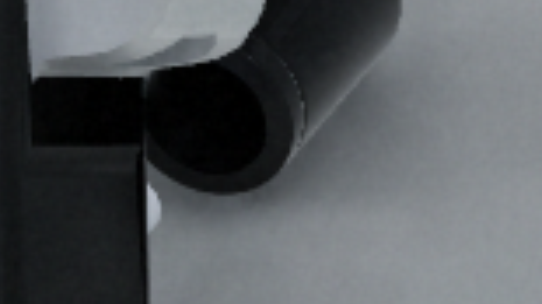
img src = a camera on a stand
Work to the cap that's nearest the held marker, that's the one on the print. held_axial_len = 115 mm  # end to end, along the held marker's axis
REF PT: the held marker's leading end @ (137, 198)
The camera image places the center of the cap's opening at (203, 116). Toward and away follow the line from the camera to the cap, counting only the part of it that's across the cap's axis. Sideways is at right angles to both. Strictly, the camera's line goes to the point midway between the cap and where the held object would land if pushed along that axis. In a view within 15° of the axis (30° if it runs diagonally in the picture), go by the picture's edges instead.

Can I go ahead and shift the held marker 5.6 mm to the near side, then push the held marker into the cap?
Not yet. Swing the held marker's tail end 6 degrees right, pivoting on its leading end. Then make that move, and push it straight in.
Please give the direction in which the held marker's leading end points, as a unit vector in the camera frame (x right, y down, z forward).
[0.40, -0.48, 0.78]
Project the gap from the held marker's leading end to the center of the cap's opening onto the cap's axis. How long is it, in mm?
6.8 mm
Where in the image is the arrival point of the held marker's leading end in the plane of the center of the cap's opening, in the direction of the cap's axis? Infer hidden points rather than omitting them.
(167, 156)
